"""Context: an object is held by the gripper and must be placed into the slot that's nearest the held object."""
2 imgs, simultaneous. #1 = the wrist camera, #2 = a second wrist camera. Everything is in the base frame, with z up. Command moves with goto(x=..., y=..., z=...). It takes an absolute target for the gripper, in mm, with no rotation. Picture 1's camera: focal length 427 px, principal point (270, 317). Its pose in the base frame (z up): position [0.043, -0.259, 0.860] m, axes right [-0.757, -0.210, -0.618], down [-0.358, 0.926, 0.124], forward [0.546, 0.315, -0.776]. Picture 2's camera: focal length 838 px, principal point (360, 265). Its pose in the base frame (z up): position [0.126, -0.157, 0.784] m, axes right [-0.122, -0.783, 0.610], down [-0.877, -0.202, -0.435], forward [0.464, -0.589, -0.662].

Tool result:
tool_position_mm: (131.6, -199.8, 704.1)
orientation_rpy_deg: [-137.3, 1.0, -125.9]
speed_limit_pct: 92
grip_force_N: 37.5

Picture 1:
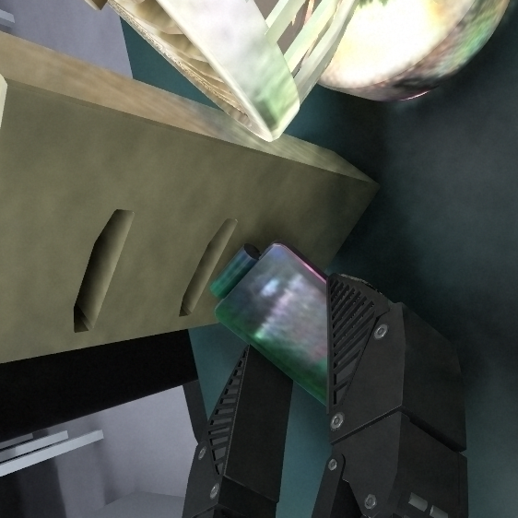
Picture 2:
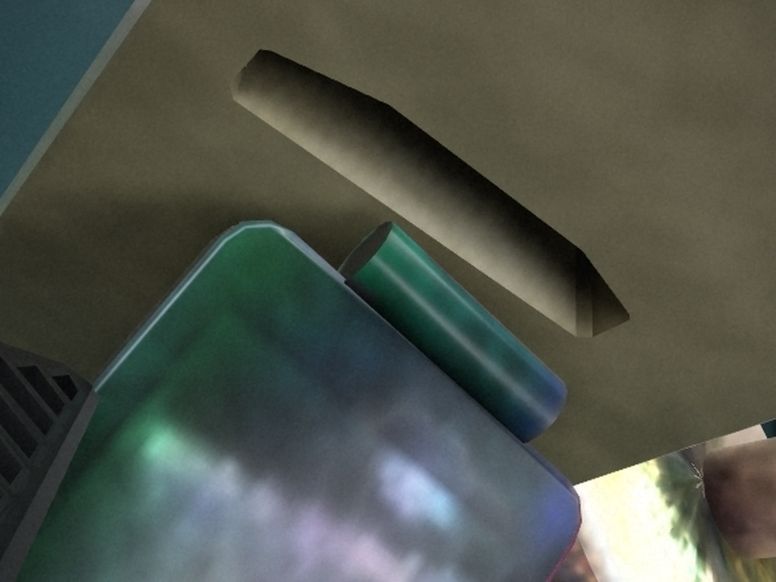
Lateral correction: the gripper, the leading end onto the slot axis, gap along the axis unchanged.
goto(x=134.2, y=-192.9, z=708.2)
